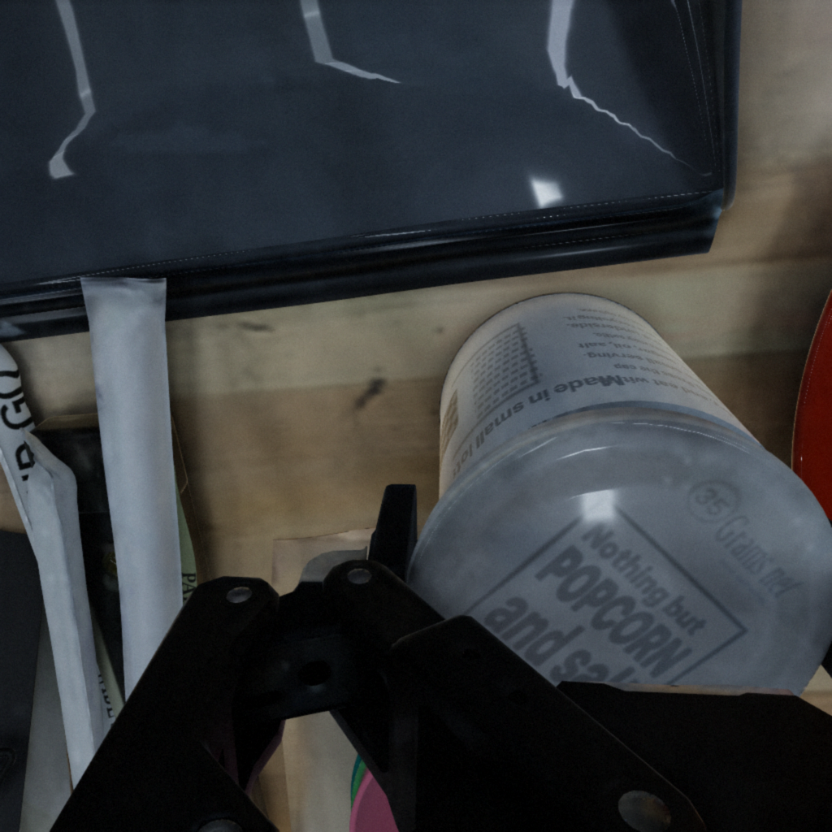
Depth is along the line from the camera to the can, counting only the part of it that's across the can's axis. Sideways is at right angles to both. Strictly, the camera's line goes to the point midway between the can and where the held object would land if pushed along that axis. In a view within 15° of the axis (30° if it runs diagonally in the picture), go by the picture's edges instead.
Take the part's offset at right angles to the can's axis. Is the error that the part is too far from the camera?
No
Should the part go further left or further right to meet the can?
right
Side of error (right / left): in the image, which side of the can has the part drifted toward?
Left
